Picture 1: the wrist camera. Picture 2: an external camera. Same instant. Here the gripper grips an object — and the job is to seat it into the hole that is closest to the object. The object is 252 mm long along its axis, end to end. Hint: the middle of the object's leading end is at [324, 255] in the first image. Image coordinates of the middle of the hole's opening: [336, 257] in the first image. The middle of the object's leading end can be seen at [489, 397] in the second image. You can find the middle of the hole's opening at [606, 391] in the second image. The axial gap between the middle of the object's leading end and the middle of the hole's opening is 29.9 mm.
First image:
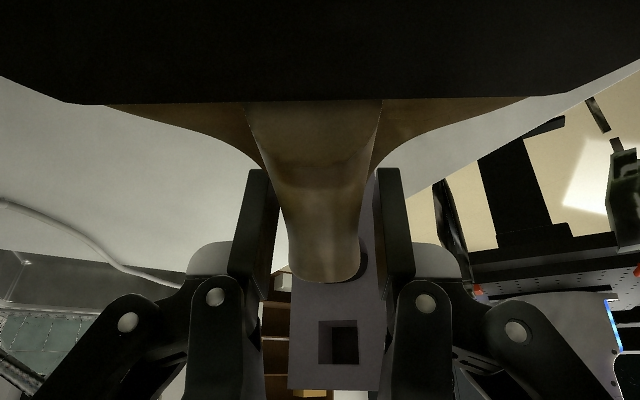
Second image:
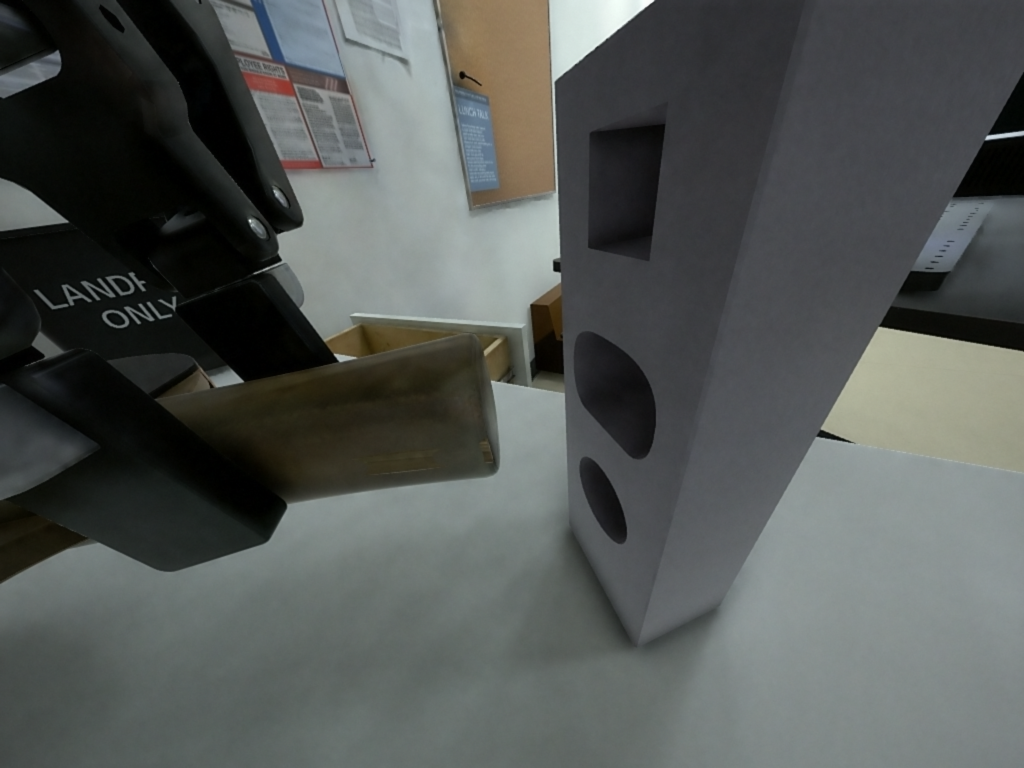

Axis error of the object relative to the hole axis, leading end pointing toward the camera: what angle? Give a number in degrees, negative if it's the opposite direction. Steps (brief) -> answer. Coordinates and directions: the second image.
Leading end at [489, 397]
50 mm back along its center line: [272, 440]
If it were straight, that would be at [238, 469]
The difference has a component of 31.9 px away from the camera
At about 3.21 px/mm, that's 31.9 / 3.21 = 9.9 mm
Its tail end leans asin(9.9 / 50) = 11° that way, so its leading end points toward the camera
Final answer: +11

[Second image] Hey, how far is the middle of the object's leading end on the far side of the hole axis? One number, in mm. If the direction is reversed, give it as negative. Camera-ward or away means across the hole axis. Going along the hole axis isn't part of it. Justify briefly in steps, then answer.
The second image: leading end at [489, 397], hole at [606, 391]
The first image: leading end at [324, 255], hole at [336, 257]
Let g be the gap along the axis, d the offset away from the second image's camera, and s the offset downward in the second image
s ≈ -6.6 mm
In the second image it looks 24.2 mm out along the axis: 0.89 g + 0.46 d + 0.02 s = 24.2
In the first image it looks -4.1 mm across the axis (right is positive): 1.0 d - 0.08 s = -4.1
Solving: g = 29.7 mm, d = -4.6 mm
Final answer: -4.6

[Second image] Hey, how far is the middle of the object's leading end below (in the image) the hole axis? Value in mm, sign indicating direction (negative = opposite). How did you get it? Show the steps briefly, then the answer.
Leading end at [489, 397], hole at [606, 391]
Gap along the axis ≈ 29.9 mm
Pushed straight in, it lands at [607, 364]
Its miss has a component of 26.4 px up in the image
Scale that way ≈ 4.01 px/mm
Offset = 26.4 / 4.01 = 6.6 mm
Final answer: -6.6

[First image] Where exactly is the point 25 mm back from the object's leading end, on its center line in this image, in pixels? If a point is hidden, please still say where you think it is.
[322, 234]

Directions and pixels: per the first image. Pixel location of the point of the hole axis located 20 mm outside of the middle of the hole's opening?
[328, 246]

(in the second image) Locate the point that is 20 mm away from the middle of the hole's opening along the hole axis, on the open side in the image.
[534, 414]

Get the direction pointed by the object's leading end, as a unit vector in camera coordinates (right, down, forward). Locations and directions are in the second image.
[0.98, -0.19, -0.01]

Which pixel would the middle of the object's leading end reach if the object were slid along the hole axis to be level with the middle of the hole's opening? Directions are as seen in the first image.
[337, 271]

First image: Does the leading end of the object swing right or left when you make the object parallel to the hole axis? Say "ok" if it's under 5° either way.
Right

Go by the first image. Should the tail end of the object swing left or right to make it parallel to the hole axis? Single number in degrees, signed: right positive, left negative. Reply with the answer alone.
-12
